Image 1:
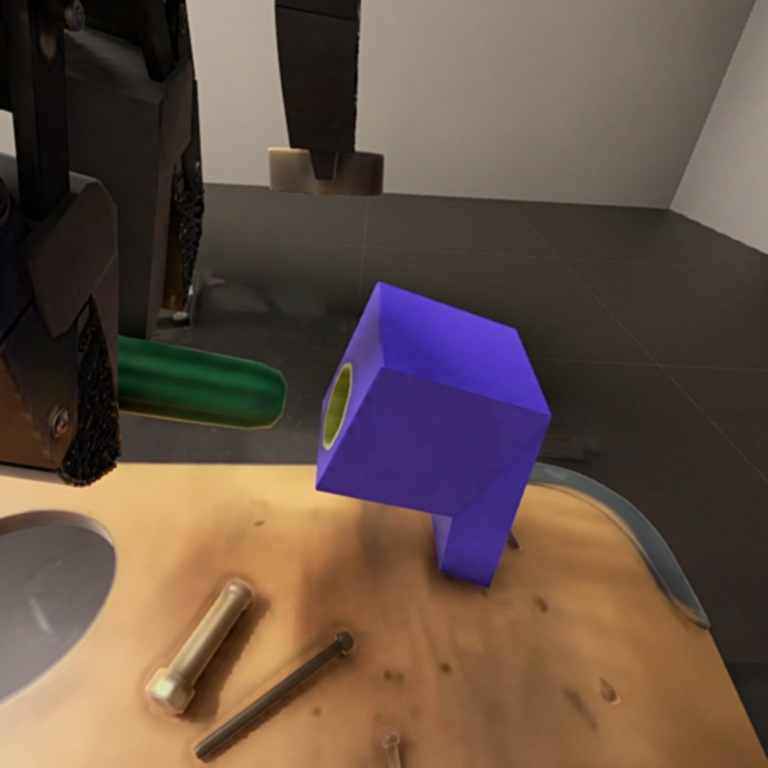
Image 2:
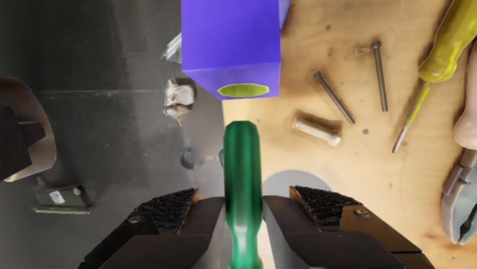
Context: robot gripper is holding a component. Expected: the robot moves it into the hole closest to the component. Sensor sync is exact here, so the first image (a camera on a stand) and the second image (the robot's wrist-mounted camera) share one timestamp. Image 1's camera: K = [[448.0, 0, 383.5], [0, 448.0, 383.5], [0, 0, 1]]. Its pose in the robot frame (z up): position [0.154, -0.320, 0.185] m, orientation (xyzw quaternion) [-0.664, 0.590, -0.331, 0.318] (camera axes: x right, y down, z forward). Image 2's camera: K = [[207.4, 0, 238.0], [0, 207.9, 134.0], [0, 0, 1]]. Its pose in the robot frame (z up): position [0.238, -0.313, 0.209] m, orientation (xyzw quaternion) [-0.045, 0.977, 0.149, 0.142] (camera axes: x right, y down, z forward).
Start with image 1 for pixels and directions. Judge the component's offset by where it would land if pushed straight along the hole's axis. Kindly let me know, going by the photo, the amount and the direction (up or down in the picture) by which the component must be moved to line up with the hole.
Up, 3 mm
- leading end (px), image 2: (241, 120)
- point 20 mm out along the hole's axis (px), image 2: (244, 125)
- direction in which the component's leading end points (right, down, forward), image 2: [-0.03, -1.00, -0.08]

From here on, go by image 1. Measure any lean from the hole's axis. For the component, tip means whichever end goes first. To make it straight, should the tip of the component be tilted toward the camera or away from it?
The tip should be tilted 6° away from the camera.

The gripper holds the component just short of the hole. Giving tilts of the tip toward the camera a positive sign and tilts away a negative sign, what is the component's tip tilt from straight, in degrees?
+6°
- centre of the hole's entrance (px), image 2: (243, 91)

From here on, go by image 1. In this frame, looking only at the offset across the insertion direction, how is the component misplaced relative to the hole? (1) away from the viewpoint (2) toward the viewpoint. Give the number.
1

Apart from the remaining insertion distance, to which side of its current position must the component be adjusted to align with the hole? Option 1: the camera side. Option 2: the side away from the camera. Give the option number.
1

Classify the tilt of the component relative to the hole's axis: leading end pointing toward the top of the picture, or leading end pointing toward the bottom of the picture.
up

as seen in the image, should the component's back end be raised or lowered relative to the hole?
it should be raised.
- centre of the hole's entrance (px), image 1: (336, 405)
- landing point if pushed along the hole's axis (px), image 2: (240, 94)
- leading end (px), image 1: (284, 400)
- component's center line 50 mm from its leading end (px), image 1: (125, 374)
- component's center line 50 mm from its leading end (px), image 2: (243, 199)
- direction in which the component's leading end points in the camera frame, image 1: [0.97, 0.17, 0.19]
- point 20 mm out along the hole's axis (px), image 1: (277, 390)
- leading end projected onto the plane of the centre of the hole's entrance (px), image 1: (330, 412)
